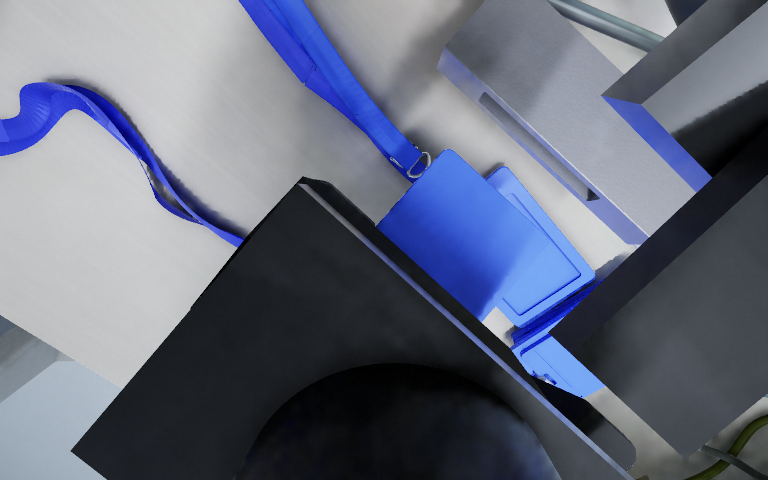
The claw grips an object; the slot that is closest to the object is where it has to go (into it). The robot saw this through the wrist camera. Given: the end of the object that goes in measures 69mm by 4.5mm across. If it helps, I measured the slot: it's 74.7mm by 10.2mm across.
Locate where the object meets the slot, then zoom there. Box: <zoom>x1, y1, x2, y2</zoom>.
<zoom>310, 20, 630, 340</zoom>
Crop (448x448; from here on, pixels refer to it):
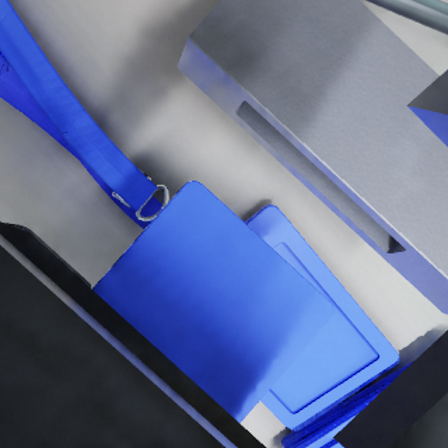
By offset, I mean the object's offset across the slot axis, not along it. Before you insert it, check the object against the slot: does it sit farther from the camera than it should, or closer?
Farther
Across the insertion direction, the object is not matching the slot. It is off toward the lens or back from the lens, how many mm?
Back from the lens, 1.6 mm.
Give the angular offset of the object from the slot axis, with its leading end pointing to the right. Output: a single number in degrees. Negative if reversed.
0
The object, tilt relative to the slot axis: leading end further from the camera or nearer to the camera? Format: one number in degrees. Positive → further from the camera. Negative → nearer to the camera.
0
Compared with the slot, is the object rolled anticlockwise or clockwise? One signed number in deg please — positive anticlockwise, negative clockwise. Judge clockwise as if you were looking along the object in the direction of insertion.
-1
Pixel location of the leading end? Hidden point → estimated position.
x=264, y=243
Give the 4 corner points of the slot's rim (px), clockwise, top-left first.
x=244, y=99, x=407, y=250, x=387, y=254, x=234, y=112
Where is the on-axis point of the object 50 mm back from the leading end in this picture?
x=170, y=351
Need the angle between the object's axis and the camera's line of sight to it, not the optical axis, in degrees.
70°
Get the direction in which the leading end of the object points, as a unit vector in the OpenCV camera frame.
[0.66, -0.75, 0.02]
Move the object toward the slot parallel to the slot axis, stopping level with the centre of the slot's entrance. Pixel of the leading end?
x=318, y=182
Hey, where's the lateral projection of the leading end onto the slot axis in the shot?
x=264, y=241
